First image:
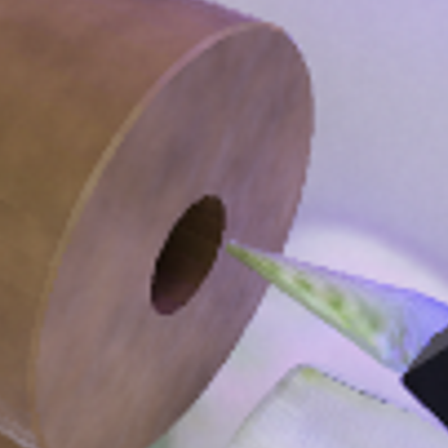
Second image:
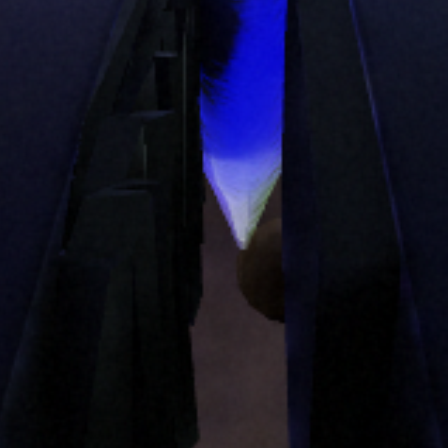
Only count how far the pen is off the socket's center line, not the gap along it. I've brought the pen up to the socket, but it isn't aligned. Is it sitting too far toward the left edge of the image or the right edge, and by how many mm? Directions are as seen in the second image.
The left edge, 6 mm

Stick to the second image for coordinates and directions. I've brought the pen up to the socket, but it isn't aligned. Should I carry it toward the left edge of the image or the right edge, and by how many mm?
The right edge, 6 mm

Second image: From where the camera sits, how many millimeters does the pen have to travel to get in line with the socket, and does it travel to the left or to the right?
6 mm, to the right

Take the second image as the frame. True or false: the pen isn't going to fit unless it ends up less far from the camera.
True

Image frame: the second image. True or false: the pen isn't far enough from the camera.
False
